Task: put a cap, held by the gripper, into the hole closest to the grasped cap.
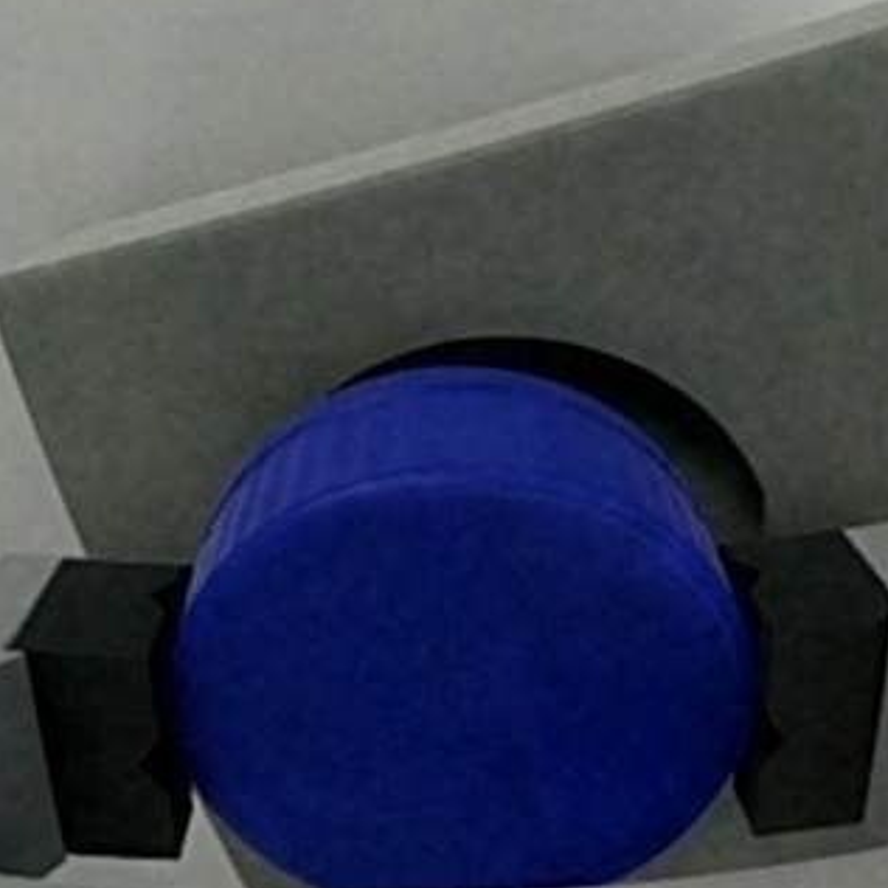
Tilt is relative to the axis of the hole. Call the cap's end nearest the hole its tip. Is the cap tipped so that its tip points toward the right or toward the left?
Its tip points toward the left.
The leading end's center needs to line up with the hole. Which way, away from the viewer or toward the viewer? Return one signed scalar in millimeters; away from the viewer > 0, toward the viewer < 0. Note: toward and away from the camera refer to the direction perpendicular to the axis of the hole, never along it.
+1
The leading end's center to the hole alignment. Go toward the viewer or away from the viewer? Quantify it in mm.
away, 1 mm
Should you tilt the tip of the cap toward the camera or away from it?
toward
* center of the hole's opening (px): [510, 583]
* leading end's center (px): [455, 598]
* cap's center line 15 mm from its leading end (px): [460, 705]
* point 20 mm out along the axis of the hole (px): [485, 720]
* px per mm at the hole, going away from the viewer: 10.0
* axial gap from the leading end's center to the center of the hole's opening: 6 mm
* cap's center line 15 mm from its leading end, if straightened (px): [428, 705]
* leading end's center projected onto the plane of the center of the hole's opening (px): [465, 561]
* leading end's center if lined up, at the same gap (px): [503, 621]
